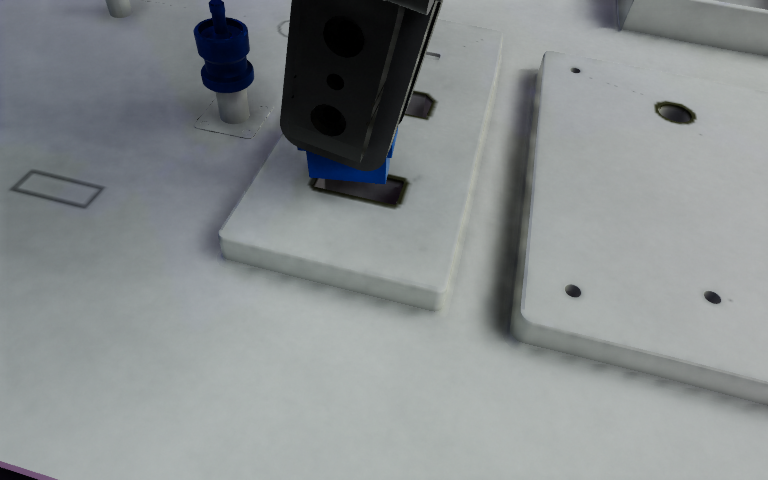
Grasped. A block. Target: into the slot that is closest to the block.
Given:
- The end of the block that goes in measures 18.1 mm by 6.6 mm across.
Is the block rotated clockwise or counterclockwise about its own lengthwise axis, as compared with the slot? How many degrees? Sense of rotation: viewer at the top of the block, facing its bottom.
Counterclockwise, 7°
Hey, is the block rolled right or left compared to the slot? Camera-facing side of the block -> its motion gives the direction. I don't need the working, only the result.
Right
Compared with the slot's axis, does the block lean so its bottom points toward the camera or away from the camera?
Toward
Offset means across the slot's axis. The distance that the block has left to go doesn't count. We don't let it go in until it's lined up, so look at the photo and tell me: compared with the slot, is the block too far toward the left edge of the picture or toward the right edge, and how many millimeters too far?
Toward the left edge, 2.2 mm
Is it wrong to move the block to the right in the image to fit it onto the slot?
No
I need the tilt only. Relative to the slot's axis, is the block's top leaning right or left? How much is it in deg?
Left, 3°
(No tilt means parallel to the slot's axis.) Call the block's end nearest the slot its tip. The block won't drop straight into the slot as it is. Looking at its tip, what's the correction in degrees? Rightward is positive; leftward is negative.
-3°
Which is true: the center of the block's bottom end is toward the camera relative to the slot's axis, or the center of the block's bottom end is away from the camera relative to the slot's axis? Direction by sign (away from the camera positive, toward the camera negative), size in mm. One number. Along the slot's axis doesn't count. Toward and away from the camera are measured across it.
-0.2
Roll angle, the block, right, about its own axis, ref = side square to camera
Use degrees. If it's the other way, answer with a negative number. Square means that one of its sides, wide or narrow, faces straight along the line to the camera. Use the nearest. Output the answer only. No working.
-11
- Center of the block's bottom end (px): x=349, y=172
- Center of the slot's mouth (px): x=358, y=183
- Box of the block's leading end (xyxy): [309, 160, 389, 184]
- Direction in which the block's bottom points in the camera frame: [-0.02, 0.69, 0.72]
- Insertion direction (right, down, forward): [-0.07, 0.66, 0.75]
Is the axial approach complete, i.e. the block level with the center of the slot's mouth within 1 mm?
No
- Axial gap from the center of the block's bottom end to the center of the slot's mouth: 3.5 mm
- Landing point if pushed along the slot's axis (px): x=349, y=183
